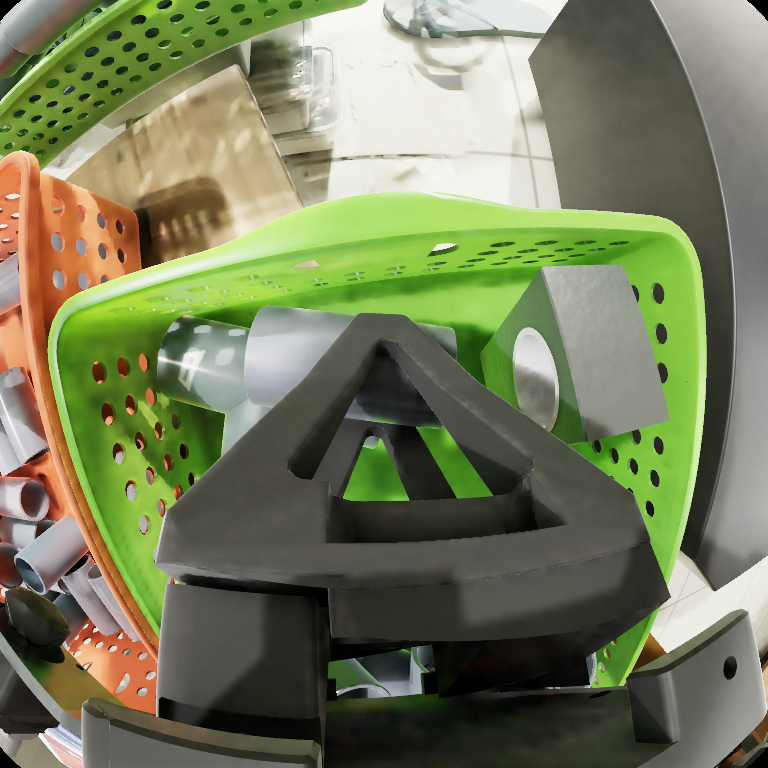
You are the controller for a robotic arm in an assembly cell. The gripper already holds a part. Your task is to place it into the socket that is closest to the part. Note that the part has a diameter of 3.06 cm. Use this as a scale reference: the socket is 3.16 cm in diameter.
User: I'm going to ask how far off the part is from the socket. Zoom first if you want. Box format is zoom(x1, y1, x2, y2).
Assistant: zoom(240, 170, 710, 640)
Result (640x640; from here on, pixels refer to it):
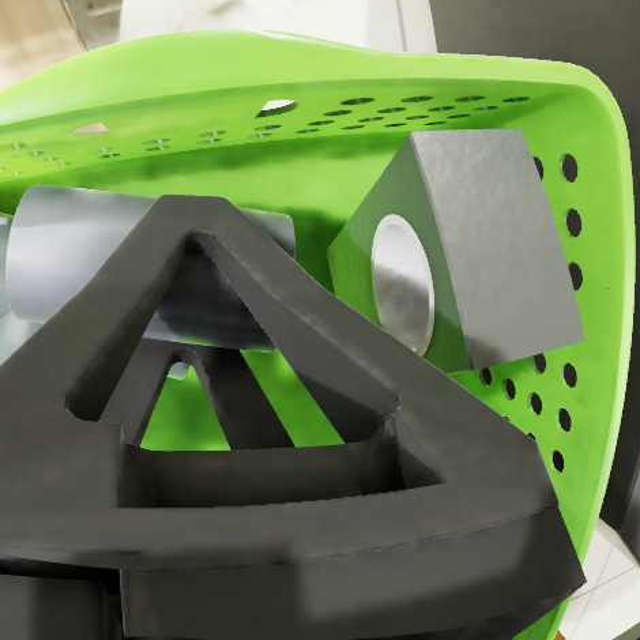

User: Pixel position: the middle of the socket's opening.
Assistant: (399, 288)

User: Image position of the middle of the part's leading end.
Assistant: (278, 283)

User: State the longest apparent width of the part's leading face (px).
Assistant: 138 px

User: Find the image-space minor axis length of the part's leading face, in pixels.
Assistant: 27 px

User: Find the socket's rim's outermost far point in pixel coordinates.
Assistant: (376, 291)

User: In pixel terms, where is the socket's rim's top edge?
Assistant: (388, 224)

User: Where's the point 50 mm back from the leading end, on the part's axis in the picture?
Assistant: (54, 255)

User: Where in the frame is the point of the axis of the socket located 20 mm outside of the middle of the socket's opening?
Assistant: (322, 300)

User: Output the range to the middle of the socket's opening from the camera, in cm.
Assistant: 12.4 cm

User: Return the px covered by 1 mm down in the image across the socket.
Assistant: 4.1

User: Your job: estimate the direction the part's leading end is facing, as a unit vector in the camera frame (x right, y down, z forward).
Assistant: [0.99, 0.13, 0.03]

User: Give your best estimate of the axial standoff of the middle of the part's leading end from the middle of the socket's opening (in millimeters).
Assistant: 30.9 mm

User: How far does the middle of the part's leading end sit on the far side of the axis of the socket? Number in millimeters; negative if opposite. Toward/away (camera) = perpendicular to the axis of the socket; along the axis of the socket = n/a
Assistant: -5.3

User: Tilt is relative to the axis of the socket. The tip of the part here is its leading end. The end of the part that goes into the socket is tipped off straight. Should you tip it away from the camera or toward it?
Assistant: toward

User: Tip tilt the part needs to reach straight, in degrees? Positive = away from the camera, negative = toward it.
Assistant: -1.7°

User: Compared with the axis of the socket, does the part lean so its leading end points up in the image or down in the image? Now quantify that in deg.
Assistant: Down, 15.4 deg

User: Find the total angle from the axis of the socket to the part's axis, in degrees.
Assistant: 15.5 deg
